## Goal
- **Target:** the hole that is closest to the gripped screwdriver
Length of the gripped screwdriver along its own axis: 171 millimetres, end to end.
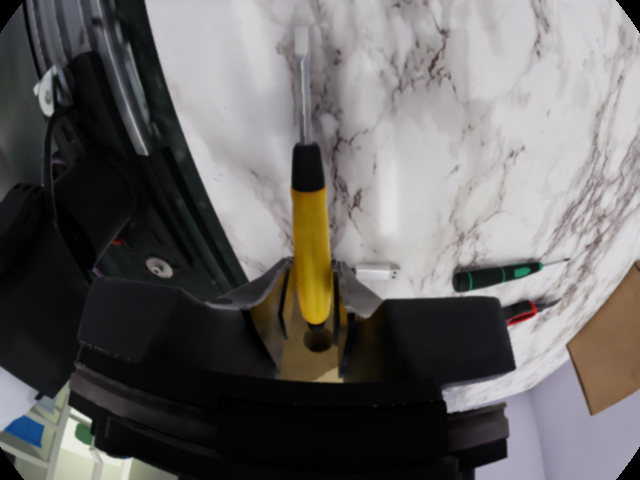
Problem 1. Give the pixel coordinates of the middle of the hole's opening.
[318, 338]

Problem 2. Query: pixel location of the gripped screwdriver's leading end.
[316, 327]

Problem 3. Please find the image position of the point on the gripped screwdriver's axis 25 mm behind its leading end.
[315, 304]

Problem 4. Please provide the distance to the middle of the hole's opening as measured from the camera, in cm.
19.9 cm

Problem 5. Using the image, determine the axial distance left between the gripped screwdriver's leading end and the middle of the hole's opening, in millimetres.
17.0

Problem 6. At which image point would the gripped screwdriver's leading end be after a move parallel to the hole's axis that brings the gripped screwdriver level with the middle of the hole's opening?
[318, 338]

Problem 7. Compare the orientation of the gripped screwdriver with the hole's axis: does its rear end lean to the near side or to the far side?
far side

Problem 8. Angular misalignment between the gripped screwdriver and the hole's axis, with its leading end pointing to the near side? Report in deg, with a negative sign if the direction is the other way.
+6

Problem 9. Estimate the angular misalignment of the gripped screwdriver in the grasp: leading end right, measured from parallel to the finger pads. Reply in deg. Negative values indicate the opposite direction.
+1

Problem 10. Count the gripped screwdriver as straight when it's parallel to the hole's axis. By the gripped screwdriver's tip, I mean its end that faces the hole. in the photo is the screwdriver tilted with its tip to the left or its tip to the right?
left

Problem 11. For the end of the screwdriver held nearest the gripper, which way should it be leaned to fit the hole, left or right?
left
